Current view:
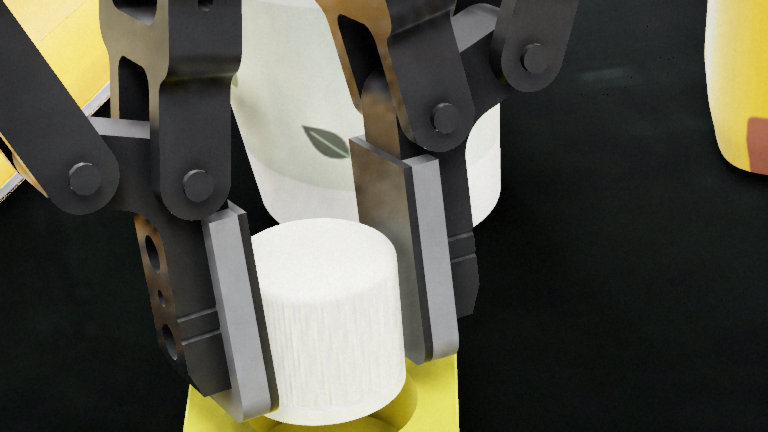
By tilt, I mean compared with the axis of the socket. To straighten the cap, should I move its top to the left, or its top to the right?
Top to the right
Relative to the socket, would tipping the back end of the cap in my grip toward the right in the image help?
Yes
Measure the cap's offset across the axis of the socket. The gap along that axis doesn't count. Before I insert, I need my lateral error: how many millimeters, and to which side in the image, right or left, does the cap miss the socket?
1 mm, left
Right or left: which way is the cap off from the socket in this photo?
It's off to the left.
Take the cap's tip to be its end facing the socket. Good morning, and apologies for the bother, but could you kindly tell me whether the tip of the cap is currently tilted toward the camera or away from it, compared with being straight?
Toward
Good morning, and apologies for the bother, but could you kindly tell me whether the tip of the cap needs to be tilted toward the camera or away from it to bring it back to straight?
Away
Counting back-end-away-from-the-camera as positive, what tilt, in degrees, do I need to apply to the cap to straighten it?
-5 degrees
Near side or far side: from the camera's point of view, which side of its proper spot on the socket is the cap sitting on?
Far side
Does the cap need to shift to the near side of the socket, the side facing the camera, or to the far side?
near
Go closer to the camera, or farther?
Closer.
